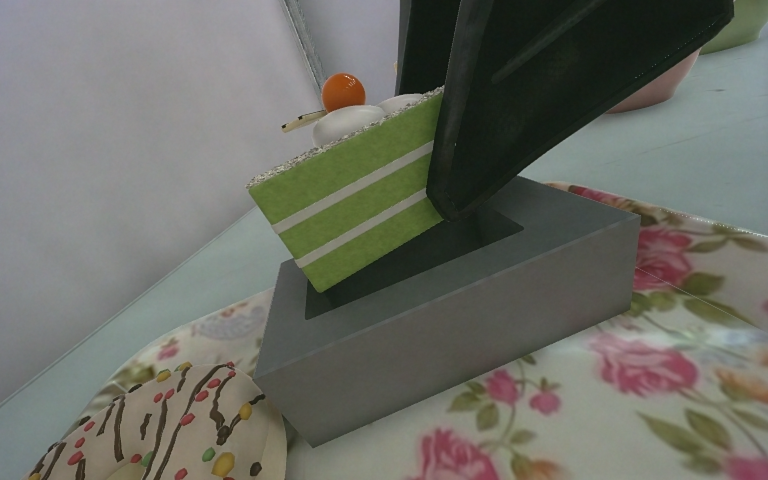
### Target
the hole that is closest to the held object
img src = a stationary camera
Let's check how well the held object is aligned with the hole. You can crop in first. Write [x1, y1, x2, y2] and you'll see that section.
[150, 10, 610, 470]
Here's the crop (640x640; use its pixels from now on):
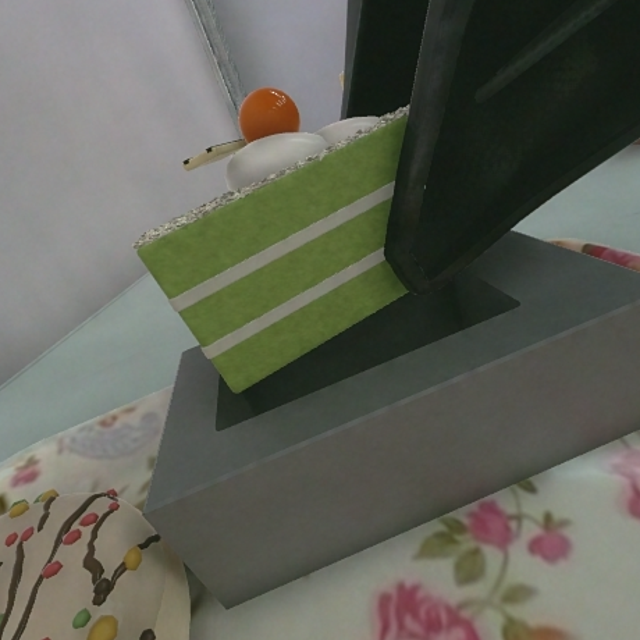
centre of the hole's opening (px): (351, 332)
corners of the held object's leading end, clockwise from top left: (220, 347), (420, 234), (492, 243), (235, 396)
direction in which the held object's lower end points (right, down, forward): [0.40, 0.83, 0.40]
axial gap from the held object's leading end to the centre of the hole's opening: 6.0 mm
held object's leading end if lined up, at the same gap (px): (344, 310)
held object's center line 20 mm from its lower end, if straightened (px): (318, 219)
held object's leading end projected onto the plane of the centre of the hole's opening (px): (353, 320)
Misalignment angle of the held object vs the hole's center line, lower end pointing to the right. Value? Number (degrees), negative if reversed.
5
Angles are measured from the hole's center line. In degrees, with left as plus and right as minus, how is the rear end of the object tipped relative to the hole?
+5°
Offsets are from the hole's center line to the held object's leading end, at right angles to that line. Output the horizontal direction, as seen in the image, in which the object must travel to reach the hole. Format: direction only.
left
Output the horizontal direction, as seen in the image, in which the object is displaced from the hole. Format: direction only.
right
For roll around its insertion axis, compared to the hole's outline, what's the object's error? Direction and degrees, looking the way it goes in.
Counterclockwise 10°
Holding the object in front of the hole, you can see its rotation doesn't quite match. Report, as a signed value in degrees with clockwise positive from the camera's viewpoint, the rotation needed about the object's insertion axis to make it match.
+10 degrees
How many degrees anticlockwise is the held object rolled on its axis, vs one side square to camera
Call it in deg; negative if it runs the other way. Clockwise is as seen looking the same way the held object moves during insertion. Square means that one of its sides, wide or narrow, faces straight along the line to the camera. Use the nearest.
15
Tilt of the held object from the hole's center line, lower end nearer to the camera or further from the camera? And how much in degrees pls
4° nearer
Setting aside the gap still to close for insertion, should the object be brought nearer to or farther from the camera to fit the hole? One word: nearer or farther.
nearer
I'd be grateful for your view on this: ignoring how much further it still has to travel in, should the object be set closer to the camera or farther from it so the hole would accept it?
closer
